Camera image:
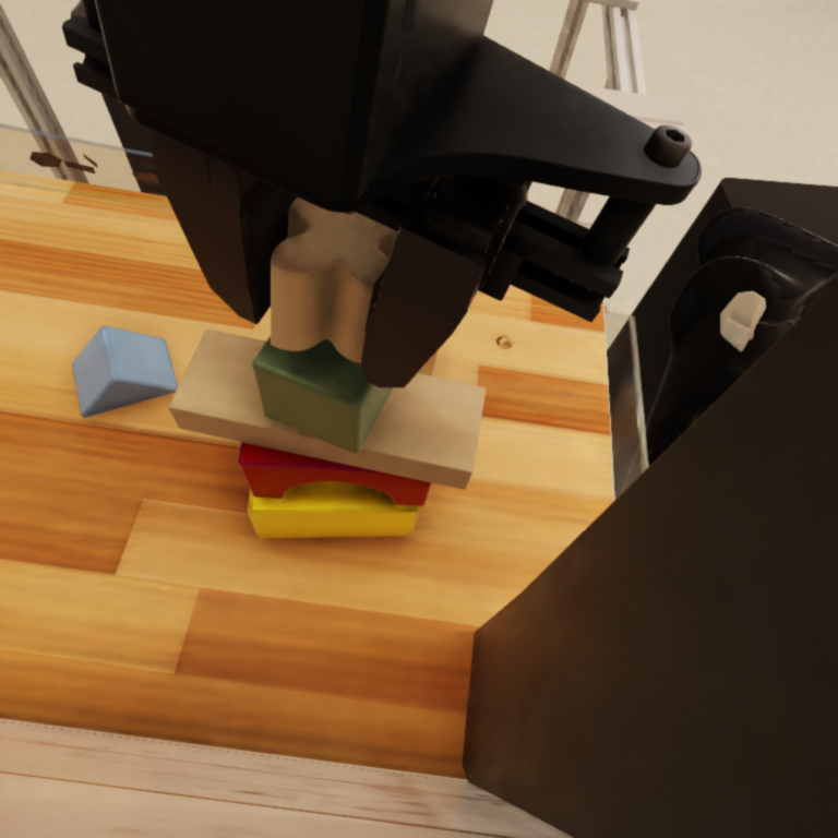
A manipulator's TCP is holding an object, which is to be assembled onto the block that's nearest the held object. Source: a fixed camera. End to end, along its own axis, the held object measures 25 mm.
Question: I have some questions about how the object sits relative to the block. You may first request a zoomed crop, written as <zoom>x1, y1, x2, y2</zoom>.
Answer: <zoom>230, 190, 490, 450</zoom>
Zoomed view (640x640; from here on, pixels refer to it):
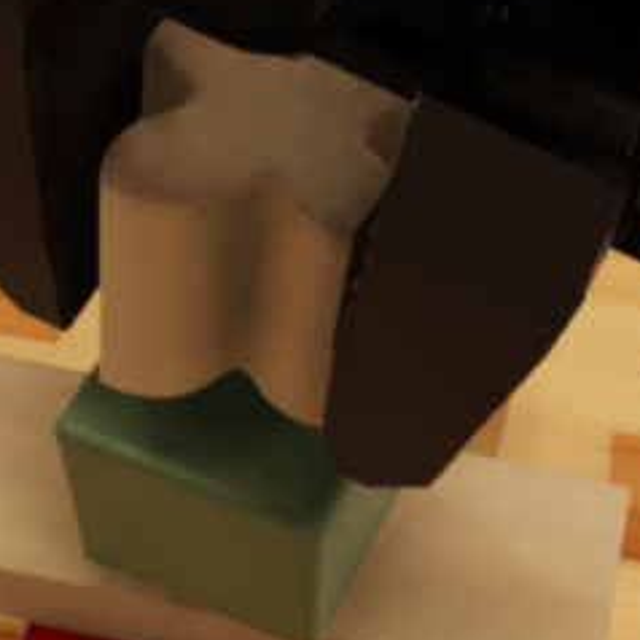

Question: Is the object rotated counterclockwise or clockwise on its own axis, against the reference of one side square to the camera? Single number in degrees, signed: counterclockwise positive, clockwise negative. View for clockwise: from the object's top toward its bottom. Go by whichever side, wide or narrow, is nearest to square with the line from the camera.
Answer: -3

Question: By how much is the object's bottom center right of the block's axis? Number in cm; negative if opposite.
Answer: 0.04

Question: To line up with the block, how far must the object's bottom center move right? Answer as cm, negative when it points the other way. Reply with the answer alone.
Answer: -0.04

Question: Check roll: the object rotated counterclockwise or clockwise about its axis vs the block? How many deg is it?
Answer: Counterclockwise, 18°

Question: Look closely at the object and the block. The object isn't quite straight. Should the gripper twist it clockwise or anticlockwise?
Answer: clockwise

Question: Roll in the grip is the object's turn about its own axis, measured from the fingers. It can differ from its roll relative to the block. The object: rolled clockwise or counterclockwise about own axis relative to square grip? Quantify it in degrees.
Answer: Counterclockwise, 18°

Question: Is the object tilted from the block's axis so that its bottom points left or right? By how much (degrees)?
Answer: Left, 7°
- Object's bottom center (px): (249, 315)
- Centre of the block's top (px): (247, 370)
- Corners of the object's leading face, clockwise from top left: (145, 196), (386, 248), (360, 442), (93, 391)
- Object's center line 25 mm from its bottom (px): (277, 115)
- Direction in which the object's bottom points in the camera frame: [-0.22, 0.50, 0.84]
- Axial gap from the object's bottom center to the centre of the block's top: 0.86 cm
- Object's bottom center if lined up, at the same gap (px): (244, 316)
